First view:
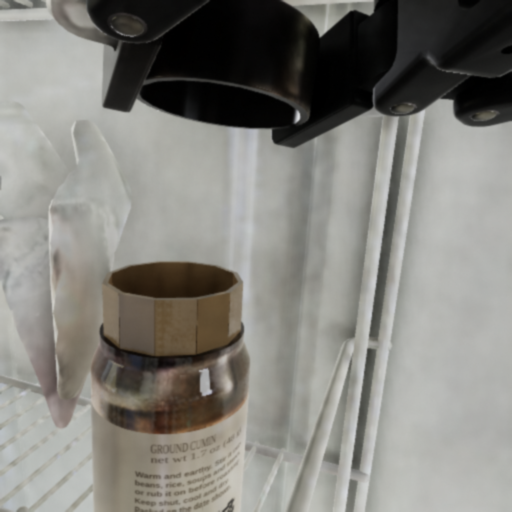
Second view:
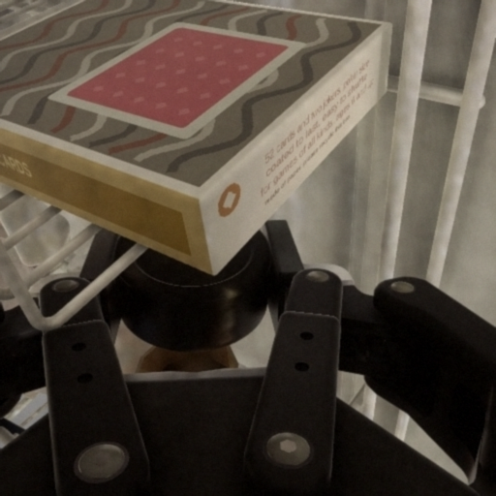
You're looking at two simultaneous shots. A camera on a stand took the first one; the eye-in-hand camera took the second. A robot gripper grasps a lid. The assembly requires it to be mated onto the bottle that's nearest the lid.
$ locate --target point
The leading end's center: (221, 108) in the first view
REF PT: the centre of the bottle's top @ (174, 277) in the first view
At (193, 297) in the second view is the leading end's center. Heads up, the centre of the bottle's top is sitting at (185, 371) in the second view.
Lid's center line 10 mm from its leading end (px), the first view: (225, 67)
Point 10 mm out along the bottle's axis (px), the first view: (175, 242)
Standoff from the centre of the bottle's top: 46 mm
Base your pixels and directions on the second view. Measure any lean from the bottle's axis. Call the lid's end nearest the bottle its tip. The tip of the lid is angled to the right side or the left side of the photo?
It is angled to the left side.
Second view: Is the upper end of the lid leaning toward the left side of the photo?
No
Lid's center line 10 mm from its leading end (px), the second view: (192, 271)
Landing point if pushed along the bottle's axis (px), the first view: (214, 281)
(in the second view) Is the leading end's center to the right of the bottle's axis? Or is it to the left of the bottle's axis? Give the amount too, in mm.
8 mm right
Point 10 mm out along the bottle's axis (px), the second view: (181, 355)
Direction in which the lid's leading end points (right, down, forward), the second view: [-0.04, 0.81, 0.58]
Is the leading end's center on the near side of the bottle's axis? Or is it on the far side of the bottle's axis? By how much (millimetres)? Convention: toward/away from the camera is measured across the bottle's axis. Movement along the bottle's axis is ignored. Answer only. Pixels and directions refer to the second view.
9 mm to the near side
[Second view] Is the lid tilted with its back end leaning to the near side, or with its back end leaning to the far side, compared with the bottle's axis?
Far side
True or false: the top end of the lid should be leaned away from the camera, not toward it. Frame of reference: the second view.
False
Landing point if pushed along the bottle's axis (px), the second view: (211, 385)
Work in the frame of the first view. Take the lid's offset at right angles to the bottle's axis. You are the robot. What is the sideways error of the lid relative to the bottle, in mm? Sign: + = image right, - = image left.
+11 mm
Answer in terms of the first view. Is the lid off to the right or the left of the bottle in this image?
The right
